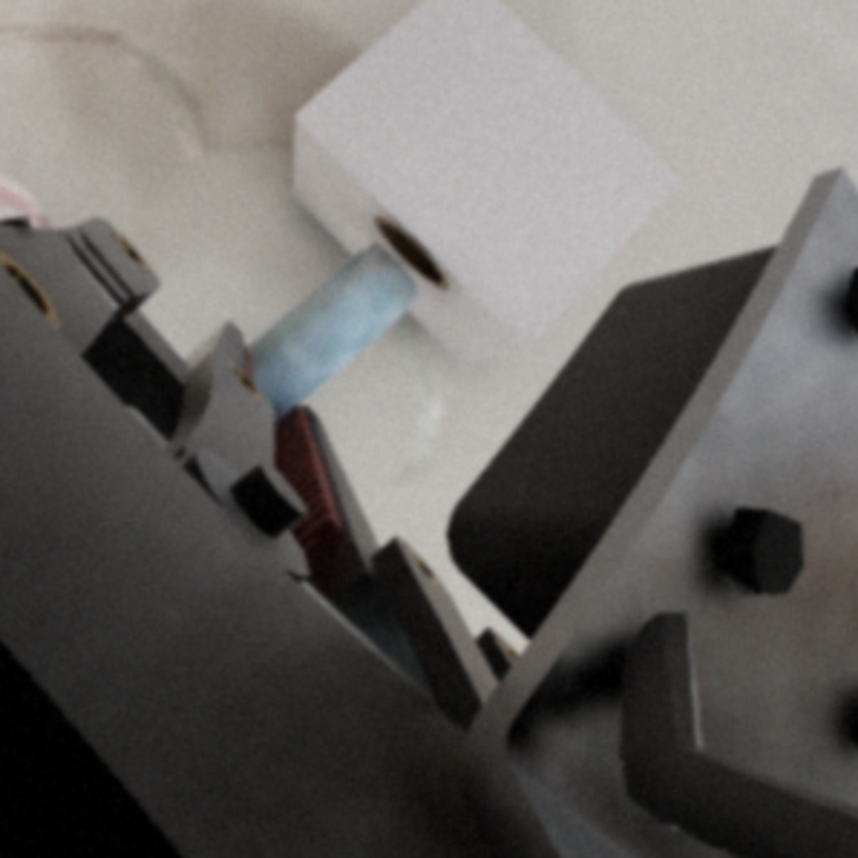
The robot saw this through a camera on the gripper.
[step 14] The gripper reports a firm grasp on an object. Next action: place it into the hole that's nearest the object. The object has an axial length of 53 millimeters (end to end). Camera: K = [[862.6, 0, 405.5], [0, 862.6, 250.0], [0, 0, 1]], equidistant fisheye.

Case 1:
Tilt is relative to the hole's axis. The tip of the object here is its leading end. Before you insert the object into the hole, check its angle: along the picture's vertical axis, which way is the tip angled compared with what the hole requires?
Down

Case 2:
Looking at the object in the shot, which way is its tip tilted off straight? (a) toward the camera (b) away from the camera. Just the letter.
a
